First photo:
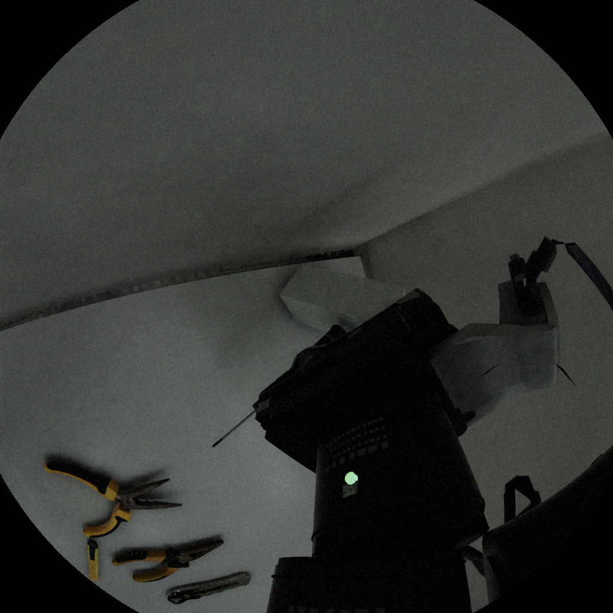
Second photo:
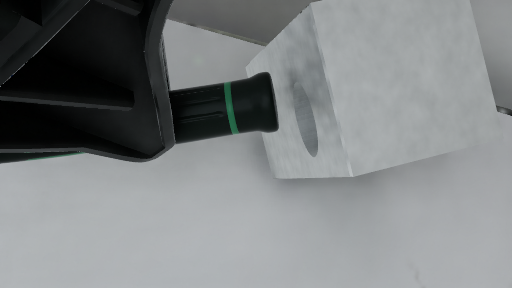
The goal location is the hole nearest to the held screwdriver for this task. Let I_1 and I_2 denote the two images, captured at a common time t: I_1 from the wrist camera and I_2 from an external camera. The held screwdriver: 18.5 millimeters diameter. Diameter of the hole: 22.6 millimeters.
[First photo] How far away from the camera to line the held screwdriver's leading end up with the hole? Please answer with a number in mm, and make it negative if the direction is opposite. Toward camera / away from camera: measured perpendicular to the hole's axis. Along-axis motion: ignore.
4
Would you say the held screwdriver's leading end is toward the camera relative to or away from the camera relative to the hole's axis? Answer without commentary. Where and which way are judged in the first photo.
Toward
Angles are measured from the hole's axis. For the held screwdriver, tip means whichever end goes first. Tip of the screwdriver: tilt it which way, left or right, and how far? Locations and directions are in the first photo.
14° to the left
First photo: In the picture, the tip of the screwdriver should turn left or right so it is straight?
left
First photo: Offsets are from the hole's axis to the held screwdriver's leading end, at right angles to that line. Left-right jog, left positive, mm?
-10 mm
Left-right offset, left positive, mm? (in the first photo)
10 mm
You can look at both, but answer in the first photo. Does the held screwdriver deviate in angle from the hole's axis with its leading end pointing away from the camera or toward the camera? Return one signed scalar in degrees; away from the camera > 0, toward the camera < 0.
-1
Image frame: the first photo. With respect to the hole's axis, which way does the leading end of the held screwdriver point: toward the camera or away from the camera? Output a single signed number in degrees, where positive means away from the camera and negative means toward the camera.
-1
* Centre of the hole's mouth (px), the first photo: (354, 333)
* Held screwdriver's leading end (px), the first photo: (341, 331)
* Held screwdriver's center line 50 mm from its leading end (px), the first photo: (299, 370)
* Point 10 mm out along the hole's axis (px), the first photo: (348, 342)
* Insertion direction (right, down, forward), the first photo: [0.53, -0.75, 0.39]
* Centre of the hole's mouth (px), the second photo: (305, 119)
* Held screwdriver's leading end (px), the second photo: (275, 101)
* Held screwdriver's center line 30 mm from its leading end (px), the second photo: (178, 116)
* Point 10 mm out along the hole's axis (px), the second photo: (272, 127)
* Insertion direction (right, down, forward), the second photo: [0.96, -0.23, 0.16]
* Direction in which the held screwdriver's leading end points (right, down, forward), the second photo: [0.99, -0.15, -0.07]
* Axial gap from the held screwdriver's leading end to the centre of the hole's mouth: 6 mm
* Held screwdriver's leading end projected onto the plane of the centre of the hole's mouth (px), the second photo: (293, 96)
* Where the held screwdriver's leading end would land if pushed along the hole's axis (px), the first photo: (344, 326)
